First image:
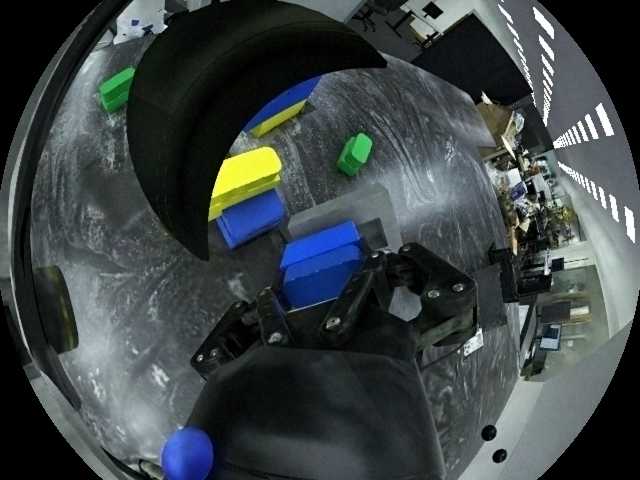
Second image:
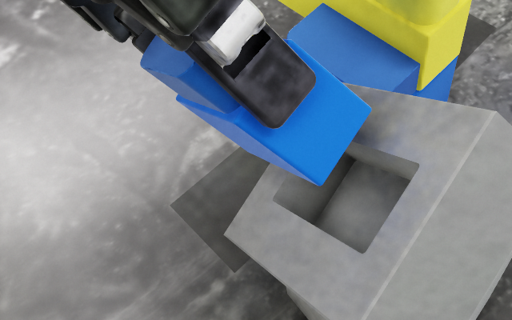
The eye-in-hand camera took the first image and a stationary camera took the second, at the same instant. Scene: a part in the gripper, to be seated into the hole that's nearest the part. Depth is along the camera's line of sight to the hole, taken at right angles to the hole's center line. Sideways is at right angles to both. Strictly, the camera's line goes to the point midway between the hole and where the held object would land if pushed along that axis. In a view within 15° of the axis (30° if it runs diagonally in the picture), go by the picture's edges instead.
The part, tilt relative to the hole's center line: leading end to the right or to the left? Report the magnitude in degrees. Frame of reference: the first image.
0.8° right
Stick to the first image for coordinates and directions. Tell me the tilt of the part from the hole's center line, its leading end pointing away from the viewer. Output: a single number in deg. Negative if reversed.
0.6
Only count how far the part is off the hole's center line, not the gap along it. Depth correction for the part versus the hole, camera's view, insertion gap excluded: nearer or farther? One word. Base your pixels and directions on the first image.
farther
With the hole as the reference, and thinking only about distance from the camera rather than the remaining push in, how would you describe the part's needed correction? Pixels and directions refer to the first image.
Further from the camera
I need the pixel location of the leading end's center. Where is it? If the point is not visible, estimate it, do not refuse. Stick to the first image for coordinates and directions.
[324, 247]
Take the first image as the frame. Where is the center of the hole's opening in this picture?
[352, 243]
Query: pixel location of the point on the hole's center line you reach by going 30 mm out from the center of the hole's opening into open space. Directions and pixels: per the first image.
[358, 260]
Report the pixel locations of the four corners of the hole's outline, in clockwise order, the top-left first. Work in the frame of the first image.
[315, 241], [379, 217], [388, 246], [327, 268]
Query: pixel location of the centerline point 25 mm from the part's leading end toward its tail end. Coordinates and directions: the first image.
[325, 261]
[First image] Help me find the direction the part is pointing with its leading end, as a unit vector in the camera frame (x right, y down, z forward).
[0.00, -0.43, 0.90]
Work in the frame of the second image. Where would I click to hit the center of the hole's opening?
[337, 184]
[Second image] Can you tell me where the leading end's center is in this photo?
[303, 132]
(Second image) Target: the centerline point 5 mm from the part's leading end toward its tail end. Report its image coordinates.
[293, 124]
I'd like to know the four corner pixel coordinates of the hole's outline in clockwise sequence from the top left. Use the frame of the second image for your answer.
[316, 129], [421, 164], [363, 255], [271, 200]
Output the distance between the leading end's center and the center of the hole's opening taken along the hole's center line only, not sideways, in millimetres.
8.7
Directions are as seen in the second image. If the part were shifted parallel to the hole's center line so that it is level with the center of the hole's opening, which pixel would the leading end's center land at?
[319, 144]
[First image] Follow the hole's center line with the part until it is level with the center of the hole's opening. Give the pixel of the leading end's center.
[324, 243]
